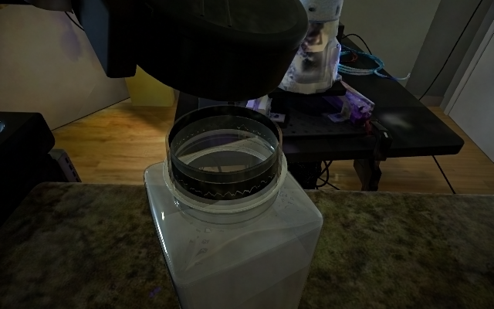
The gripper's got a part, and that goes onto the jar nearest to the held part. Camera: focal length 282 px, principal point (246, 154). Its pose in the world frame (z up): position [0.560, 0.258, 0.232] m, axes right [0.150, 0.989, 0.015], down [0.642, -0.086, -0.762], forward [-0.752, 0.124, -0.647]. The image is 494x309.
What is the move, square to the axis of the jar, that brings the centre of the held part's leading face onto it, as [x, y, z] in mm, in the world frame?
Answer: [0.2, 4.1, 0.0]
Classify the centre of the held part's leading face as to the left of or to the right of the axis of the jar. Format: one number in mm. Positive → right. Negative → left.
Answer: -4
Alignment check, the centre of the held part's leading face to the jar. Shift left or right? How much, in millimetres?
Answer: right, 4 mm
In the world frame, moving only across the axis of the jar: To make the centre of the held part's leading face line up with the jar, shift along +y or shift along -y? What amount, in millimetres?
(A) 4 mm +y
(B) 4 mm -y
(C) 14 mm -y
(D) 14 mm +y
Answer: A
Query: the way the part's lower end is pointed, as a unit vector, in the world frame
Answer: [-0.24, -0.28, -0.93]
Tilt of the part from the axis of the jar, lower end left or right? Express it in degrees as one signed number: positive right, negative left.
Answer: -17
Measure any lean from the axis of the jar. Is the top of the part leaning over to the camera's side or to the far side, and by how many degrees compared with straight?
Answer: To the camera's side, 14 degrees.
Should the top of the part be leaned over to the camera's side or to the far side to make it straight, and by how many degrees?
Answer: To the far side, 14 degrees.
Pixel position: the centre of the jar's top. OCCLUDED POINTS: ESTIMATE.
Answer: (224, 134)
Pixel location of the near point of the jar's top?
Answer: (227, 175)
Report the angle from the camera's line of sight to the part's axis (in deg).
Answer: 59 degrees
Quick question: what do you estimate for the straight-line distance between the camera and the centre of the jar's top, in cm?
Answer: 11.8 cm
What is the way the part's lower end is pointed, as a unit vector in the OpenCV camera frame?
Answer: [-0.32, 0.58, 0.75]
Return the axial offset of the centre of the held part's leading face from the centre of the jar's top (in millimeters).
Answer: 37 mm
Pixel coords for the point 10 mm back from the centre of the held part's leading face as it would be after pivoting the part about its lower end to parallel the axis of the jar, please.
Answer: (205, 10)
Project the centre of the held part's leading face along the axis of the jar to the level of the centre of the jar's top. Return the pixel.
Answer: (214, 134)
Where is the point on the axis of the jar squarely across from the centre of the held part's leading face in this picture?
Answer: (220, 43)
